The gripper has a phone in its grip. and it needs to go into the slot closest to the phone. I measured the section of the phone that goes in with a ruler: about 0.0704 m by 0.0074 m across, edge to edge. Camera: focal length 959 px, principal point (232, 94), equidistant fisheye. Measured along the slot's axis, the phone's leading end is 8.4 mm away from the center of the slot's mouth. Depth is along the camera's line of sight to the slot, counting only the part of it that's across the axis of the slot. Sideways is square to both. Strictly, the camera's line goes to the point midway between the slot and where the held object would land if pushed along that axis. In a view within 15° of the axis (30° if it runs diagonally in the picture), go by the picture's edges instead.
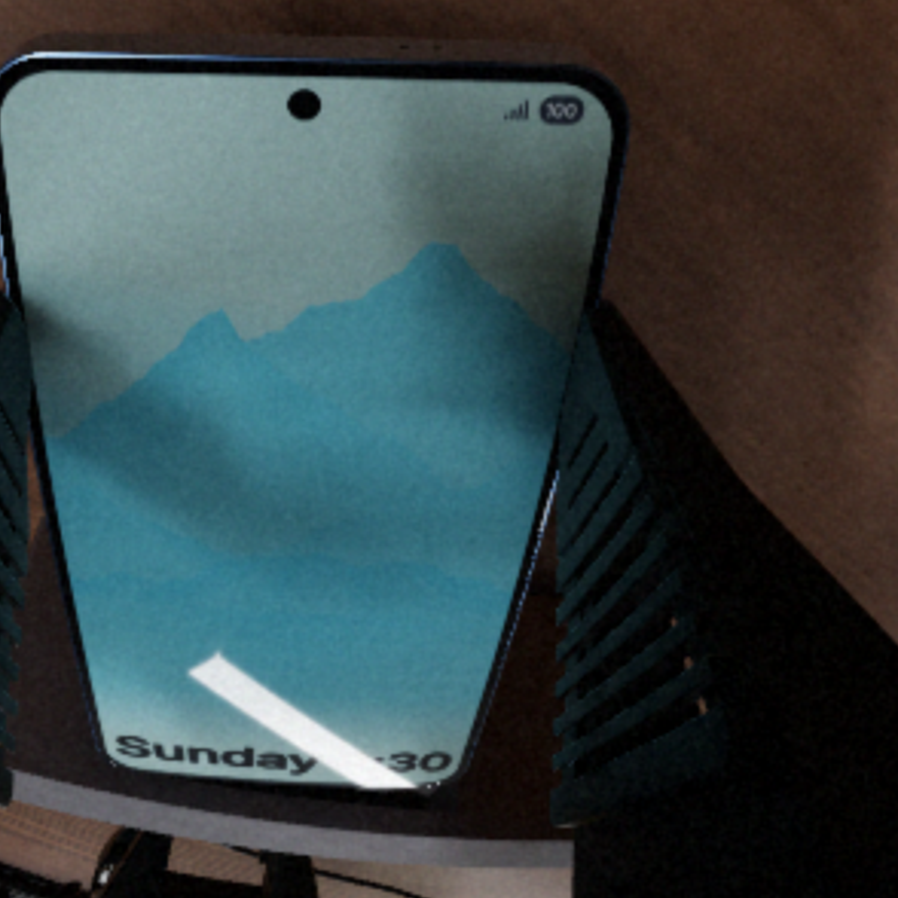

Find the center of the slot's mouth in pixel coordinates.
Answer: (285, 773)
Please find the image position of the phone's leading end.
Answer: (280, 770)
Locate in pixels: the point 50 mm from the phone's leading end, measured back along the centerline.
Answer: (288, 629)
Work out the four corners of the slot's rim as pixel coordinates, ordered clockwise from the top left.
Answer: (112, 719), (458, 768), (457, 812), (101, 763)
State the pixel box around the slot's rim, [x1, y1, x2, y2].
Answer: [101, 719, 458, 812]
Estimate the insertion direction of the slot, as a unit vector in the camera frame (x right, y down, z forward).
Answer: [-0.13, 0.84, 0.53]
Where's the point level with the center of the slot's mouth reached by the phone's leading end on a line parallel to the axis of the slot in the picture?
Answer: (273, 781)
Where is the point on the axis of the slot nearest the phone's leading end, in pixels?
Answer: (292, 761)
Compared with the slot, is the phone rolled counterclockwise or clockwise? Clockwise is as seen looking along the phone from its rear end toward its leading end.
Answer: Counterclockwise
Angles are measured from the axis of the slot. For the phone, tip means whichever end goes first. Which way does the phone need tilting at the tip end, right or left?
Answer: Left
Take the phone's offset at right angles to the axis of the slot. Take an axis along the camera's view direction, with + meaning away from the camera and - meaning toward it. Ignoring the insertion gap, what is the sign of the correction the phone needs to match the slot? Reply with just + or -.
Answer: +
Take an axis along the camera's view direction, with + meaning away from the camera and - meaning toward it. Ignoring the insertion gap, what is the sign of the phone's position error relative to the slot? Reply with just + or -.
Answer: -
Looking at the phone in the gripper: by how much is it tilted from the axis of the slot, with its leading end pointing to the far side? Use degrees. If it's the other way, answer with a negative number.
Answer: -5.3
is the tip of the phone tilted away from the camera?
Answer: no
